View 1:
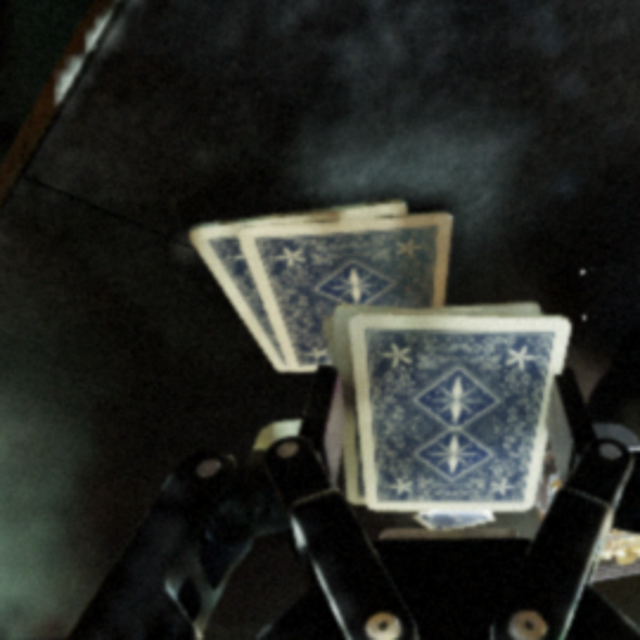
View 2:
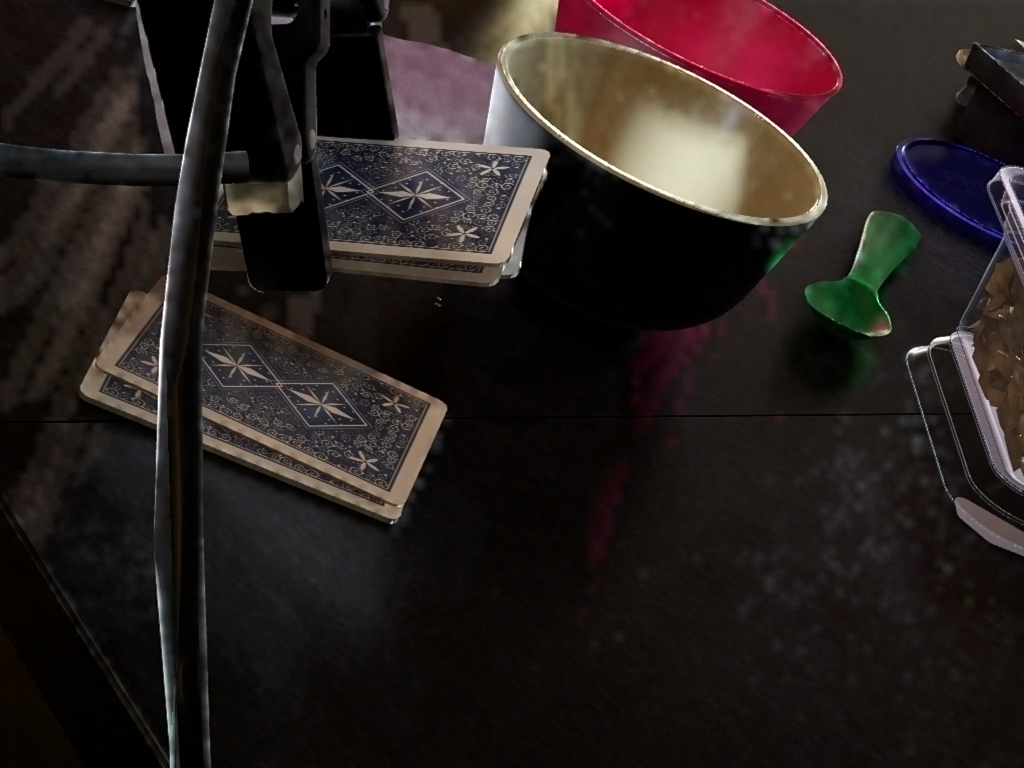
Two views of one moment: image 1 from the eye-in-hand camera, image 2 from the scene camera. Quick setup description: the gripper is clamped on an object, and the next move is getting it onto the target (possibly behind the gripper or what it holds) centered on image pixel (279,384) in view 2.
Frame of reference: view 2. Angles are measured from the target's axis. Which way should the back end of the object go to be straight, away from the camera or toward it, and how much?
Away from the camera, 8 degrees.
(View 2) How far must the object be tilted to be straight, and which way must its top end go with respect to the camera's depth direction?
8 degrees, top end away from the camera
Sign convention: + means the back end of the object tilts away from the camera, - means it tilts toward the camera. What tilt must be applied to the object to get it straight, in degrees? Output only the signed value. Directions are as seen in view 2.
+8
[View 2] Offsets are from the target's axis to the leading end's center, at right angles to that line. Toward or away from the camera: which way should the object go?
Toward the camera
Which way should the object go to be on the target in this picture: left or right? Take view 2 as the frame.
left
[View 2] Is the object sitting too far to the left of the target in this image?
No
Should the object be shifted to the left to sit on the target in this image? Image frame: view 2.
Yes
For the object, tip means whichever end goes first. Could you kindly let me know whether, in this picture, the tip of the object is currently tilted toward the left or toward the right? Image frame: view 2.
The tip is tilted toward the right.
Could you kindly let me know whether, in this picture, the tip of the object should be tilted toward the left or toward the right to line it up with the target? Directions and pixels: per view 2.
The tip should be tilted toward the left.
